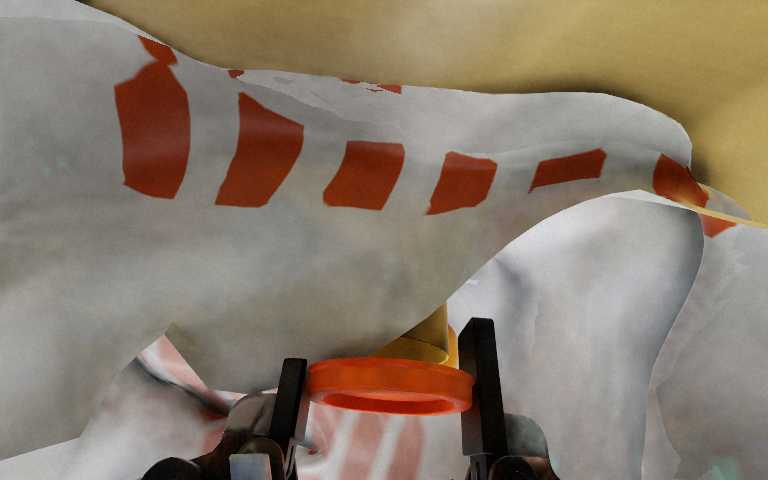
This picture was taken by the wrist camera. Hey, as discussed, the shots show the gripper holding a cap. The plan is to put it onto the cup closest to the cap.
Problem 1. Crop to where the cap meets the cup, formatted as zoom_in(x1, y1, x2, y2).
zoom_in(270, 190, 560, 480)
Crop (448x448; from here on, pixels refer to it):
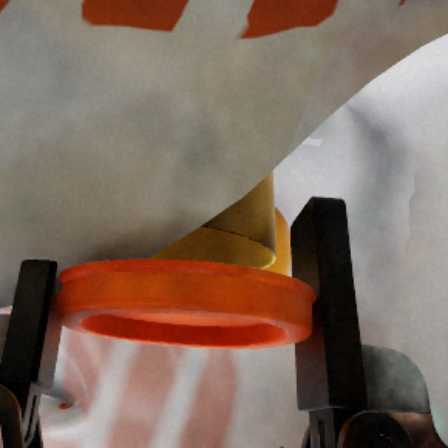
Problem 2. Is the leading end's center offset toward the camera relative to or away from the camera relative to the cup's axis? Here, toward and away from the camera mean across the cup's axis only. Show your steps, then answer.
Leading end at [184, 290], cup at [180, 251]
Gap along the axis ≈ 12.3 mm
Pushed straight on, it lands at [190, 230]
Its miss has a component of 21.8 px toward the camera
Scale that way ≈ 1.23 px/mm
Offset = 21.8 / 1.23 = 17.7 mm
So: Toward
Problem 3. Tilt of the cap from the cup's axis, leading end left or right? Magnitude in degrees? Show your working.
Leading end at [184, 290]
10 mm back along its center line: [183, 343]
If it were straight, that would be at [180, 343]
The difference has a component of 3.3 px right
At about 5.14 px/mm, that's 3.3 / 5.14 = 0.6 mm
Its rear end leans asin(0.6 / 10) = 3° that way, so its leading end points left
So: Left, 3°
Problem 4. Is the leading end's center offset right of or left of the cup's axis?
Right
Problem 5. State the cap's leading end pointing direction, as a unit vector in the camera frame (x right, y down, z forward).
[0.04, -0.85, 0.53]
